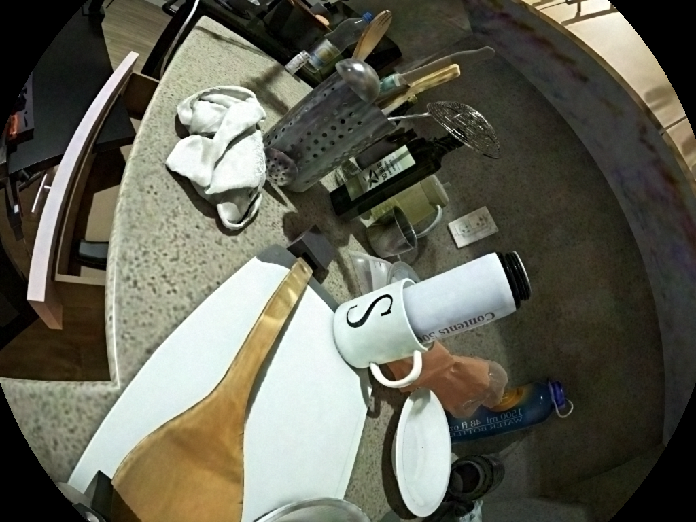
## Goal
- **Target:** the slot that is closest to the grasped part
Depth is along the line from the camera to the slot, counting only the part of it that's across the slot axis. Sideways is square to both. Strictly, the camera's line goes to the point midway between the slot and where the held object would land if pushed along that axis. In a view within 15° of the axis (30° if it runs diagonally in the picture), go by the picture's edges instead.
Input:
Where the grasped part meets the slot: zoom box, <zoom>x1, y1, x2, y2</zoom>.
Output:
<zoom>250, 220, 350, 320</zoom>
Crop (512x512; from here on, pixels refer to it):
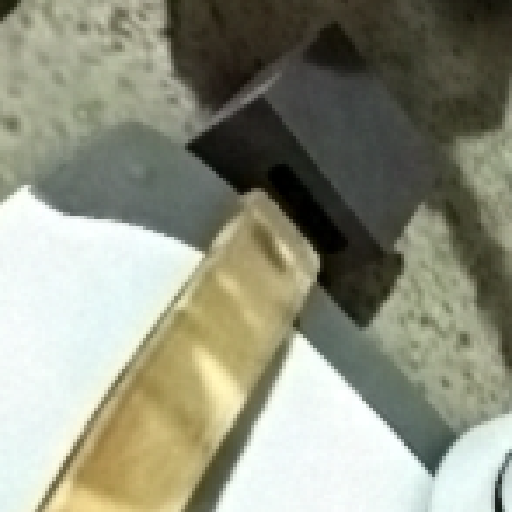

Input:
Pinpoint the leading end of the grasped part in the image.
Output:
(283, 227)

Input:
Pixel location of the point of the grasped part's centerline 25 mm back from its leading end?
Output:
(258, 270)

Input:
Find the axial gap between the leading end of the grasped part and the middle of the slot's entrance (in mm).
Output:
13

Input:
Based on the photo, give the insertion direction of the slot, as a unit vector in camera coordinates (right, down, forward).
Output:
[0.27, -0.49, 0.83]

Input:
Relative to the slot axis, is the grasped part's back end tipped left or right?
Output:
Right

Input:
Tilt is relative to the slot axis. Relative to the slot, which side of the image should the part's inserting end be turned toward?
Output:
Right

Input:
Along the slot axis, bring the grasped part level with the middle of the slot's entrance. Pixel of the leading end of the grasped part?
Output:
(304, 201)

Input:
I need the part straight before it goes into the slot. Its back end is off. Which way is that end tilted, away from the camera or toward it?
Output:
Toward the camera.

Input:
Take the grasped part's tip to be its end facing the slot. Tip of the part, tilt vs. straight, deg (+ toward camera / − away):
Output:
-15°

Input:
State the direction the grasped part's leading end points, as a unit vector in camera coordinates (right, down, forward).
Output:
[0.07, -0.36, 0.93]

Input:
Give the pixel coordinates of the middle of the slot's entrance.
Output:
(307, 209)
